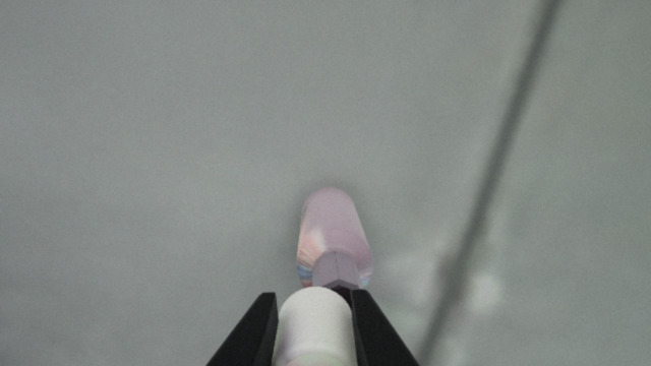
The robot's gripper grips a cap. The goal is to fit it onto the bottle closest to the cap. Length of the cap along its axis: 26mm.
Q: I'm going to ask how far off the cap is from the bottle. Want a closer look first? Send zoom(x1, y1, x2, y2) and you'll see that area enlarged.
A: zoom(210, 206, 370, 366)
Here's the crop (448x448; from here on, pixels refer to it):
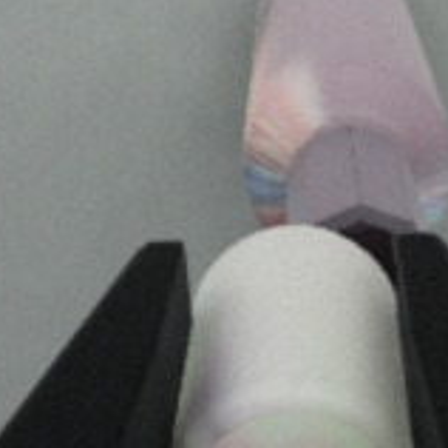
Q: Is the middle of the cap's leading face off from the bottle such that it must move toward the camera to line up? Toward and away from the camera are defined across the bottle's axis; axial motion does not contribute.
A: Yes
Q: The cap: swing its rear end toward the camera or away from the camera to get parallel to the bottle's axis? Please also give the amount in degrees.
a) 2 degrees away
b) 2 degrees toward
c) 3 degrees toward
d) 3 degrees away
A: c
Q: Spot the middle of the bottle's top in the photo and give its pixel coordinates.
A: (362, 276)
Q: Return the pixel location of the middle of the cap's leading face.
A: (295, 315)
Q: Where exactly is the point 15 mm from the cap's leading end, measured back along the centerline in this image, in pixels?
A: (294, 414)
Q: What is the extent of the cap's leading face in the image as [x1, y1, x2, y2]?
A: [193, 219, 398, 407]
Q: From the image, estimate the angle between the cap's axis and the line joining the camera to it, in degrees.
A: 27 degrees
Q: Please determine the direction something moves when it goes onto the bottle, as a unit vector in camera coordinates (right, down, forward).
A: [-0.02, -0.16, 0.99]
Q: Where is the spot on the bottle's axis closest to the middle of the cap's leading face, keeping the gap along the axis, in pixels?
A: (364, 296)
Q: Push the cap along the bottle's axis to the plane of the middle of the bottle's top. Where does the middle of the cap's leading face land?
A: (295, 294)
